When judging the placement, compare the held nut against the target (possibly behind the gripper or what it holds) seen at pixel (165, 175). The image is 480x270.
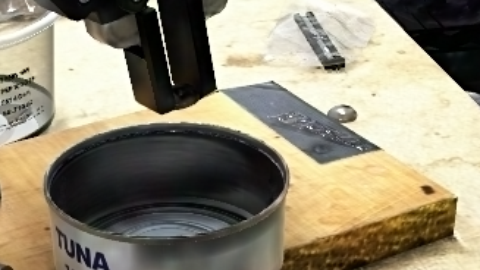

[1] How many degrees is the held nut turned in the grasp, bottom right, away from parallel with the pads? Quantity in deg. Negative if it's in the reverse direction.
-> 0
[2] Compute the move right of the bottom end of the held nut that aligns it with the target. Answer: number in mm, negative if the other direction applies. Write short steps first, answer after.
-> Bottom at (179, 101), target at (165, 175)
Gap along the axis ≈ 18.2 mm
Pushed straight in, it lands at (181, 147)
Its miss has a component of 16.4 px right
Scale that way ≈ 2.79 px/mm
Offset = 16.4 / 2.79 = 5.9 mm
Answer: -5.9
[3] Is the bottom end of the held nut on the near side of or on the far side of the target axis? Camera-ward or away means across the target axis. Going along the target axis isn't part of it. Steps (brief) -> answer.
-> Bottom at (179, 101), target at (165, 175)
Gap along the axis ≈ 18.2 mm
Pushed straight in, it lands at (181, 147)
Its miss has a component of 27.6 px to the far side
Scale that way ≈ 1.26 px/mm
Offset = 27.6 / 1.26 = 21.9 mm
Answer: Far side
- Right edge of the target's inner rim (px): (286, 170)
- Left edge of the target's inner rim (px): (46, 180)
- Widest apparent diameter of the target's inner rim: 239 px
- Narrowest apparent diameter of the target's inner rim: 111 px
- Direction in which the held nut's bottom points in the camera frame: [0.19, 0.83, 0.53]
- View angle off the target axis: 63 degrees
